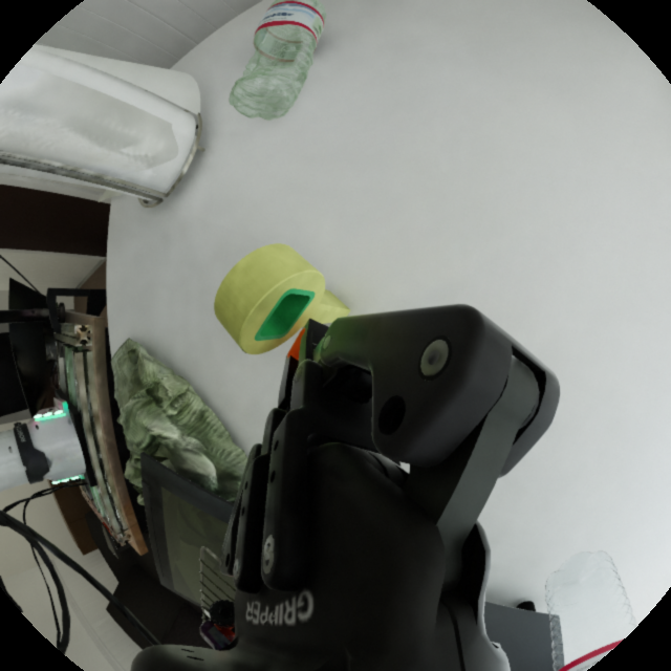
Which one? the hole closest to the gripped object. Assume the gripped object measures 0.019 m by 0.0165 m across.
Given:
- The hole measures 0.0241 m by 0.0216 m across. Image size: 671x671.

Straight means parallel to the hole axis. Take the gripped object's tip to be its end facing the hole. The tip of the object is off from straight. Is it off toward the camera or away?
toward
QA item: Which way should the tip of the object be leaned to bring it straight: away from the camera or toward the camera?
The tip should be leaned 11.3° away from the camera.
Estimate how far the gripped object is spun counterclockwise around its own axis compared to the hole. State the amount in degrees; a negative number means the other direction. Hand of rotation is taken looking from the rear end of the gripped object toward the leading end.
8.1
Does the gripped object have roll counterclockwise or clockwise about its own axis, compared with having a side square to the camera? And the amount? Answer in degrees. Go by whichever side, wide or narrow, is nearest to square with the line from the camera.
30.5 degrees counterclockwise
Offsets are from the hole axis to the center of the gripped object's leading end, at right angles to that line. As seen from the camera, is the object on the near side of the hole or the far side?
far
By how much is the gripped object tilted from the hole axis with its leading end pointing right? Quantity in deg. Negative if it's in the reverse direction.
-10.4
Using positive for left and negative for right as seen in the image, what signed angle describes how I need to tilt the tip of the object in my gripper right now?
-10.4°
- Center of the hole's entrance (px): [285, 315]
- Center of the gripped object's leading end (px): [299, 338]
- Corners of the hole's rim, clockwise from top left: [286, 293], [312, 296], [284, 334], [257, 337]
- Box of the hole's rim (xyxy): [257, 293, 312, 337]
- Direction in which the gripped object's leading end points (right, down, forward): [-0.82, -0.57, 0.06]
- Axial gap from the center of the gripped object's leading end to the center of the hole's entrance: 8 mm
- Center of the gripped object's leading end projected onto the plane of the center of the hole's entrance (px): [289, 327]
